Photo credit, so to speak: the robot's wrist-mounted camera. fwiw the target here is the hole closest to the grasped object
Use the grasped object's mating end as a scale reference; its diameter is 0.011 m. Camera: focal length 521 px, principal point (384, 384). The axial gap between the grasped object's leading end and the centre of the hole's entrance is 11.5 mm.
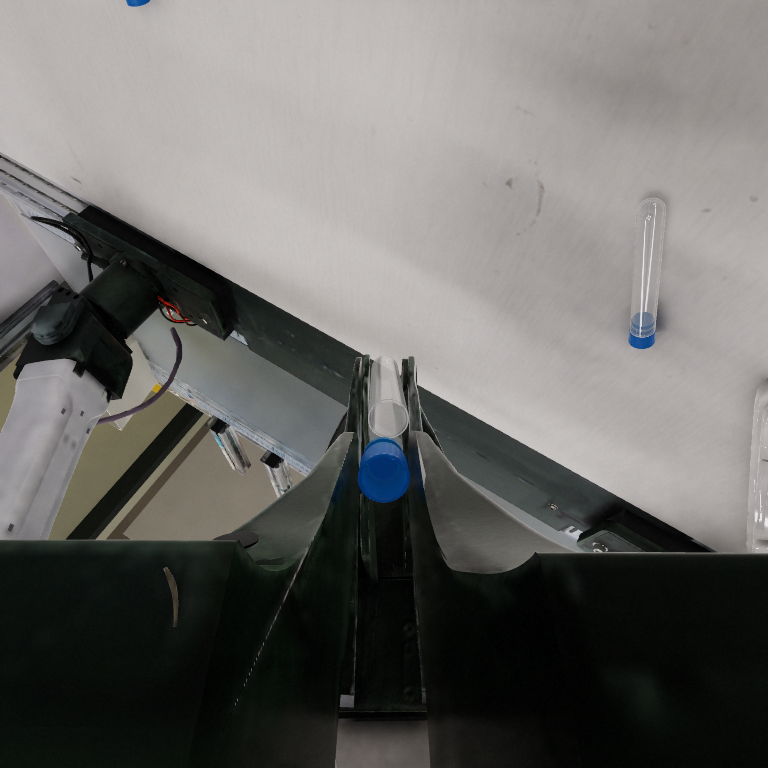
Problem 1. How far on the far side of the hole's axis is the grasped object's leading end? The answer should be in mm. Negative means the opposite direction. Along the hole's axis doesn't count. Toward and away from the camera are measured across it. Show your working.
Leading end at (383, 453), hole at (388, 419)
Gap along the axis ≈ 11.5 mm
Pushed straight in, it lands at (382, 439)
Its miss has a component of 20.4 px away from the camera
Scale that way ≈ 3.2 px/mm
Offset = 20.4 / 3.2 = 6.4 mm
So: 6.4

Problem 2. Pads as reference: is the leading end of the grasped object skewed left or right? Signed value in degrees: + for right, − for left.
-1

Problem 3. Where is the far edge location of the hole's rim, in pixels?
(389, 437)

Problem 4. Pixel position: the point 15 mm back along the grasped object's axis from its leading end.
(383, 476)

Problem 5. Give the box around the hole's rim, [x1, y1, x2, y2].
[369, 400, 407, 437]

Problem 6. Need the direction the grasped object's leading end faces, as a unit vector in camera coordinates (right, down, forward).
[-0.01, -0.24, 0.97]

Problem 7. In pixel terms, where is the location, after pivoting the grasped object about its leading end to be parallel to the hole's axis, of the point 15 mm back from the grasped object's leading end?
(384, 475)
